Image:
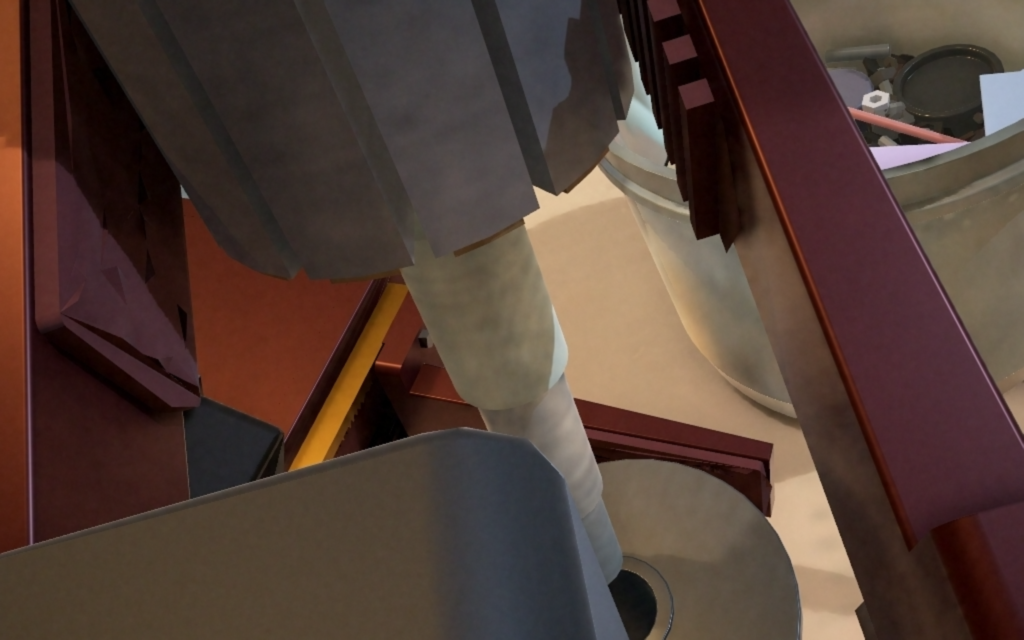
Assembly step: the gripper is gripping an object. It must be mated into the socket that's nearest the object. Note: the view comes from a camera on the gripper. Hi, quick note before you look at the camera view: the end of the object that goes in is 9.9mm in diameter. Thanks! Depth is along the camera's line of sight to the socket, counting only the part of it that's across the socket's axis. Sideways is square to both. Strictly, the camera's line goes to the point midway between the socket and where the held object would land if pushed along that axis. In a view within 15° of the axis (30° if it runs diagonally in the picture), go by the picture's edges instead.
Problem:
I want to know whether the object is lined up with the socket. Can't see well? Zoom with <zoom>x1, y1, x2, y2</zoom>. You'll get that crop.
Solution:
<zoom>490, 420, 710, 640</zoom>
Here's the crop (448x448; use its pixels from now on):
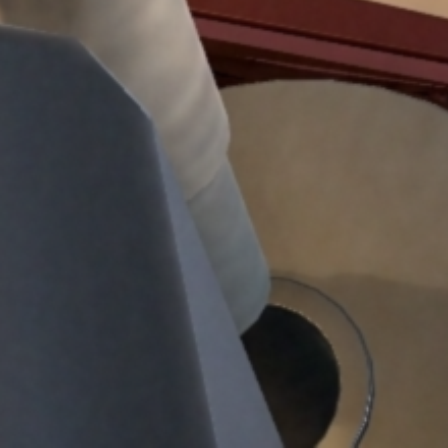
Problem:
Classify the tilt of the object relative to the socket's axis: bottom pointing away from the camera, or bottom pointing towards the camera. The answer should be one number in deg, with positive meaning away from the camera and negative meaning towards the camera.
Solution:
-3
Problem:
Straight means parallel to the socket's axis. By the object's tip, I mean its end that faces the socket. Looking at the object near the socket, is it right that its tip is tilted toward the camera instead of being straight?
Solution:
Yes
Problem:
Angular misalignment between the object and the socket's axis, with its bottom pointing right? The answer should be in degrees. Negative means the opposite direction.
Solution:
-6
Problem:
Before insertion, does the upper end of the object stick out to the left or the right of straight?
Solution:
right
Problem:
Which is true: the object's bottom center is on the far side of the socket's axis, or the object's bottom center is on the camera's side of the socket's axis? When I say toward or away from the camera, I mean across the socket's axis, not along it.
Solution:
far side
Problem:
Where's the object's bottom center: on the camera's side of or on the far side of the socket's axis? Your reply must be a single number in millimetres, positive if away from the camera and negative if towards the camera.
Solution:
6.8
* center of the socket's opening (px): (247, 390)
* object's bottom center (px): (208, 297)
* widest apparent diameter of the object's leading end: 131 px
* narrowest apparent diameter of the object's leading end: 109 px
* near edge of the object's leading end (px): (239, 345)
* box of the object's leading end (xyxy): [144, 241, 273, 355]
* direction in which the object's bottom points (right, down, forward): [0.28, 0.72, 0.64]
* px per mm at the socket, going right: 13.5
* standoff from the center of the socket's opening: 2.5 mm
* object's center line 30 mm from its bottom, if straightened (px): (75, 80)
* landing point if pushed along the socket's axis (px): (218, 312)
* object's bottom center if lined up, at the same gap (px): (237, 375)
